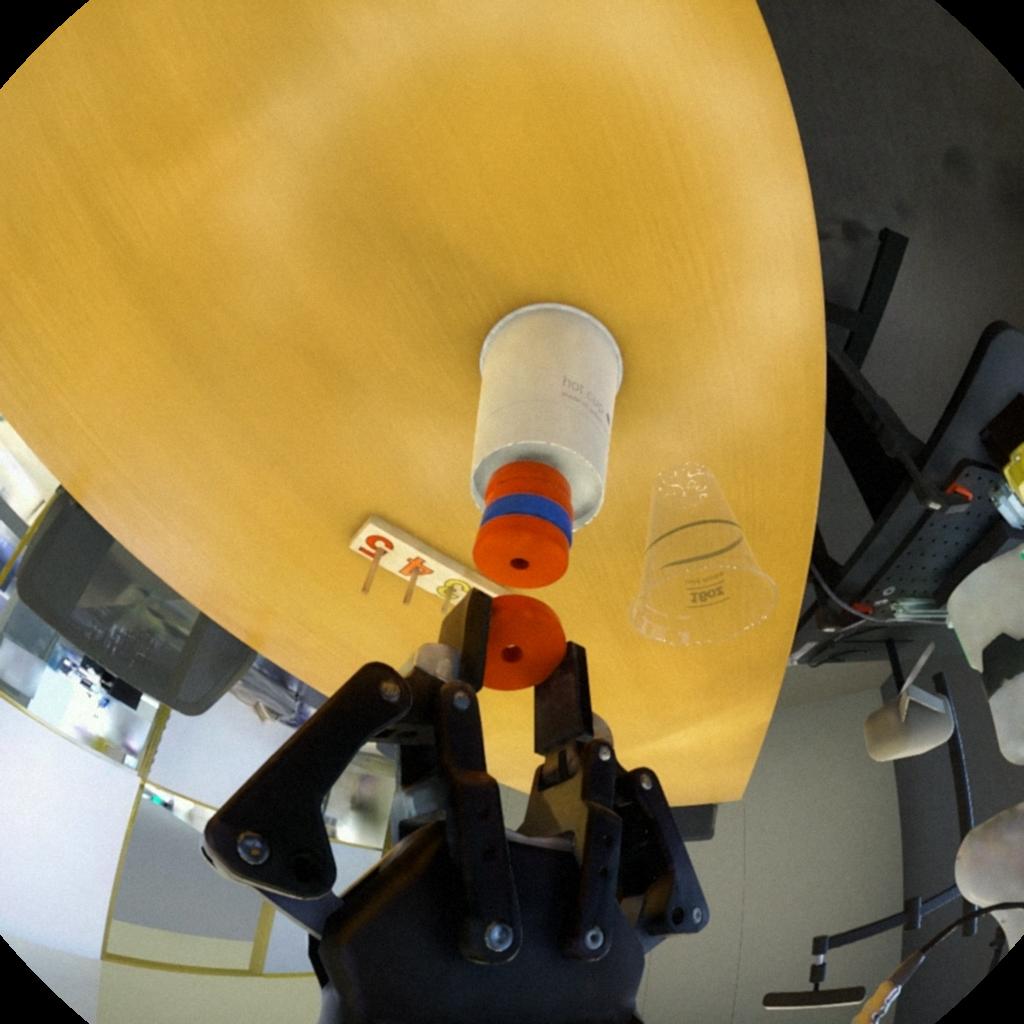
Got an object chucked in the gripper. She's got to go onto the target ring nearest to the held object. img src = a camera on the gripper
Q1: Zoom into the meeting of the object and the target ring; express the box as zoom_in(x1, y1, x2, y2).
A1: zoom_in(400, 500, 610, 710)
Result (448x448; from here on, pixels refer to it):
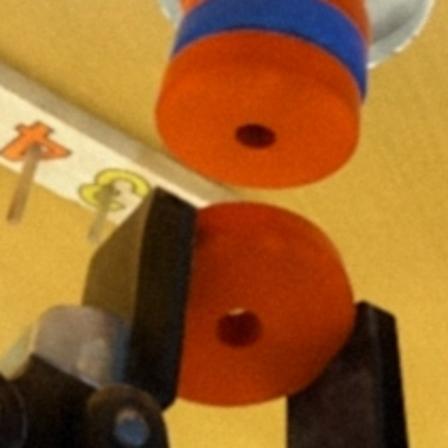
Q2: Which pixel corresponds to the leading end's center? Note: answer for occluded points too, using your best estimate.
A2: [233, 290]
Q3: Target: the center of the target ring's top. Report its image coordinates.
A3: [255, 137]
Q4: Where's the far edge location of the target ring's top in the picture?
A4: [247, 191]
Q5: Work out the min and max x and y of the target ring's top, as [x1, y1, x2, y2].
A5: [155, 71, 358, 193]
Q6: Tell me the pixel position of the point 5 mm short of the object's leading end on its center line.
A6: [236, 310]
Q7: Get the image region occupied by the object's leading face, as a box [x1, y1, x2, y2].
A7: [119, 196, 345, 372]
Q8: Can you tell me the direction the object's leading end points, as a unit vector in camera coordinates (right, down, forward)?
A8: [-0.10, -0.39, 0.91]
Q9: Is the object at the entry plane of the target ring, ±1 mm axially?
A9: no
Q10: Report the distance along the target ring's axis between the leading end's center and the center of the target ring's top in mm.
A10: 29.8 mm
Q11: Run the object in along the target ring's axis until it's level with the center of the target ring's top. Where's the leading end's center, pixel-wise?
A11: [254, 144]
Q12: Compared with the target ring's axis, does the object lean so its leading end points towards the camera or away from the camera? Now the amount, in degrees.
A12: away, 26.0°
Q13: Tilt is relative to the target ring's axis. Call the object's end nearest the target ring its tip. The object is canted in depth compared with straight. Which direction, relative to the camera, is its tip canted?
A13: Away from the camera
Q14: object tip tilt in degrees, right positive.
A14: -10.5
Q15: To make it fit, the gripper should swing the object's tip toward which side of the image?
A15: Right
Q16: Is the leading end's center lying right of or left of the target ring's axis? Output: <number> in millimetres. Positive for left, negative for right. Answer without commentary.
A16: 0.0
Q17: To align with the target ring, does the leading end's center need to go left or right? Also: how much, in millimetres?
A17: 0.0 mm
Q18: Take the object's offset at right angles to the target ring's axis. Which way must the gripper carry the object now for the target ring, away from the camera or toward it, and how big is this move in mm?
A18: Toward the camera, 2.3 mm.
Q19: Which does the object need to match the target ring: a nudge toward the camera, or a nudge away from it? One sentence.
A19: It needs a nudge toward the camera.
